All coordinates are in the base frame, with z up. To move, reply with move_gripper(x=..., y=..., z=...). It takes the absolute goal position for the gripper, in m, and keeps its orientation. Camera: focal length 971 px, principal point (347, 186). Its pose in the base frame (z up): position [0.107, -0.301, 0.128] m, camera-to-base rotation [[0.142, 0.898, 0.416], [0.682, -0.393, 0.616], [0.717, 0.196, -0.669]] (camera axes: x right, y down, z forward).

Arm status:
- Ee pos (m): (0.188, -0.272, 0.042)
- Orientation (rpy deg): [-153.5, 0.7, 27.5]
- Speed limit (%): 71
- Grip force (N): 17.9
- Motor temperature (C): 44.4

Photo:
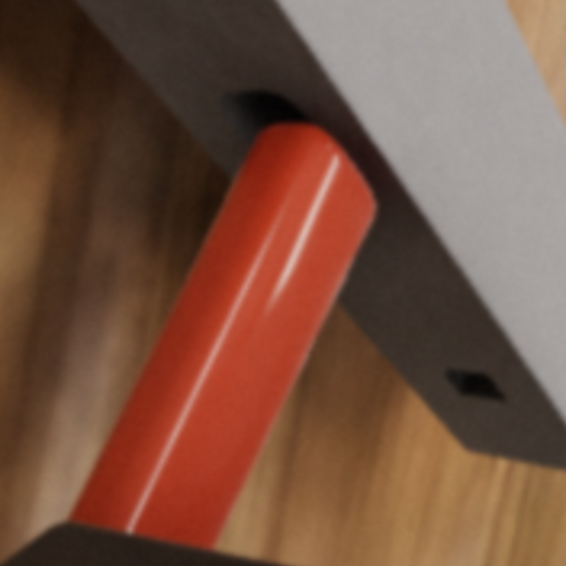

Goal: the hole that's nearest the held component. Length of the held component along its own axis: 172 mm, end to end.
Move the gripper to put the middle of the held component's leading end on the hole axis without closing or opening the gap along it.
move_gripper(x=0.186, y=-0.274, z=0.036)
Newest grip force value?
17.9 N
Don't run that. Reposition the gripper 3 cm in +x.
move_gripper(x=0.218, y=-0.272, z=0.042)
